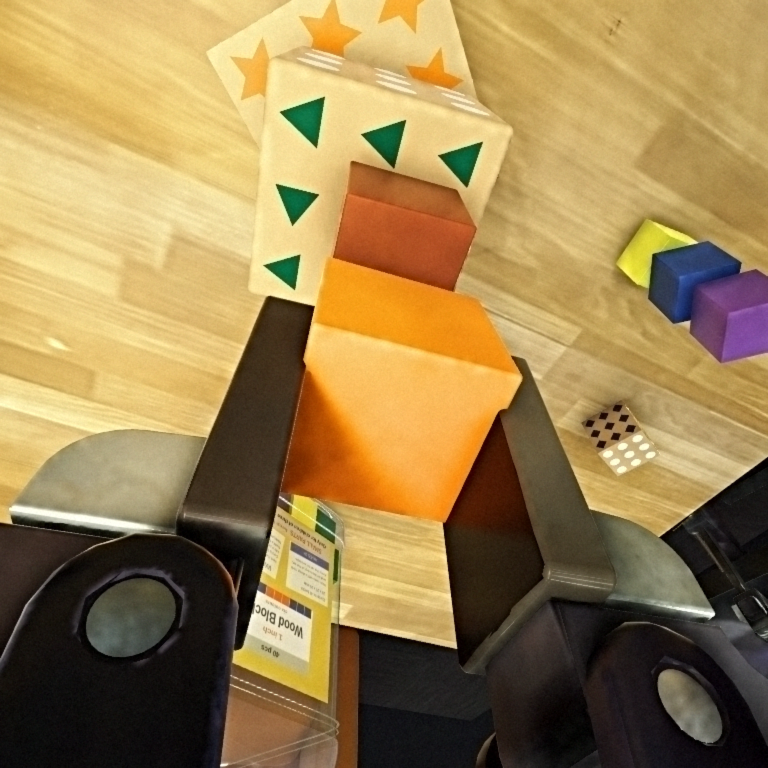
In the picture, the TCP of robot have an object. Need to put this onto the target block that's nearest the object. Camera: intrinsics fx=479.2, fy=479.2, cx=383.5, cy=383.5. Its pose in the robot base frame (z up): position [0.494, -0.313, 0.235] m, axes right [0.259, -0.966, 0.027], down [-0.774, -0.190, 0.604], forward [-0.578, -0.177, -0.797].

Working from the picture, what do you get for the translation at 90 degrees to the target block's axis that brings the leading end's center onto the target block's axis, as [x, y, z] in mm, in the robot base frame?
[5.0, -2.1, 0.0]
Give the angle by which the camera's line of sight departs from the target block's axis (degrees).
24
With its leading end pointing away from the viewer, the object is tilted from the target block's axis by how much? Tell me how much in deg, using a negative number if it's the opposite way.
6
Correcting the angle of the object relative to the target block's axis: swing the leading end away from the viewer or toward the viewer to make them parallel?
toward
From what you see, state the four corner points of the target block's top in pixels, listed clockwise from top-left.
(346, 191), (479, 227), (437, 335), (321, 310)
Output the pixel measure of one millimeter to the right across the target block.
5.0
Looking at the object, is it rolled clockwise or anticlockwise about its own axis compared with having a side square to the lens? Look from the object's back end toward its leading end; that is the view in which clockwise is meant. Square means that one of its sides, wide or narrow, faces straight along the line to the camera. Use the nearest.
clockwise
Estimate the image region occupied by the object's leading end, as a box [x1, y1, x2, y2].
[293, 255, 479, 421]
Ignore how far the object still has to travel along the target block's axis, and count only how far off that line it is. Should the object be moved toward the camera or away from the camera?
toward the camera
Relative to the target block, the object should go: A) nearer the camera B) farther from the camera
A
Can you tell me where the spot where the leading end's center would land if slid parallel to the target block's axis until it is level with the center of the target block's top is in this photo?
(379, 290)
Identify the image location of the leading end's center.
(382, 346)
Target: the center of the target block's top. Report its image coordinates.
(396, 270)
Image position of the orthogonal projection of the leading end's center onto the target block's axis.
(402, 324)
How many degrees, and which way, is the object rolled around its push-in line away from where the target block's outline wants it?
2° clockwise.
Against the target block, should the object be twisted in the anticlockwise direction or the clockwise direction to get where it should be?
anticlockwise
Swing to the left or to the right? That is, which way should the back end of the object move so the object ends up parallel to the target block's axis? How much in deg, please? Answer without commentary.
1° left
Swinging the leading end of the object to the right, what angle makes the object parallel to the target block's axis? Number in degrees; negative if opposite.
1
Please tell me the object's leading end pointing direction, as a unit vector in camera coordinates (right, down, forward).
[-0.04, -0.52, 0.85]
